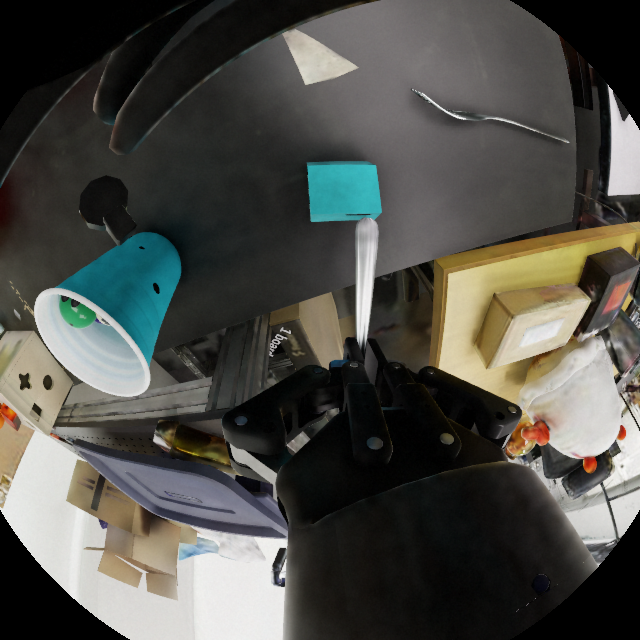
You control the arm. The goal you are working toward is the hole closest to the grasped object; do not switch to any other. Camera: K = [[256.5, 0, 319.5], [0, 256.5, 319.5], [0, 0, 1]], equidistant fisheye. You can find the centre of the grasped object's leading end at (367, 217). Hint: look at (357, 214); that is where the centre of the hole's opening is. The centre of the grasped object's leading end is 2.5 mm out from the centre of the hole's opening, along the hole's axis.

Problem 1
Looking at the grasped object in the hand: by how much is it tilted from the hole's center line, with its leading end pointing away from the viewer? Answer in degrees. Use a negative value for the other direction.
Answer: -1
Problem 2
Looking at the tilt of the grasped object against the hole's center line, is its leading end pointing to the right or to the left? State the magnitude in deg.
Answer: Right, 6 deg
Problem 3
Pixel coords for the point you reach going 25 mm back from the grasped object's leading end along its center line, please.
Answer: (366, 255)
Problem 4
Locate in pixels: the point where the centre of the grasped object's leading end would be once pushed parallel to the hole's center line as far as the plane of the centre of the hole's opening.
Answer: (367, 214)
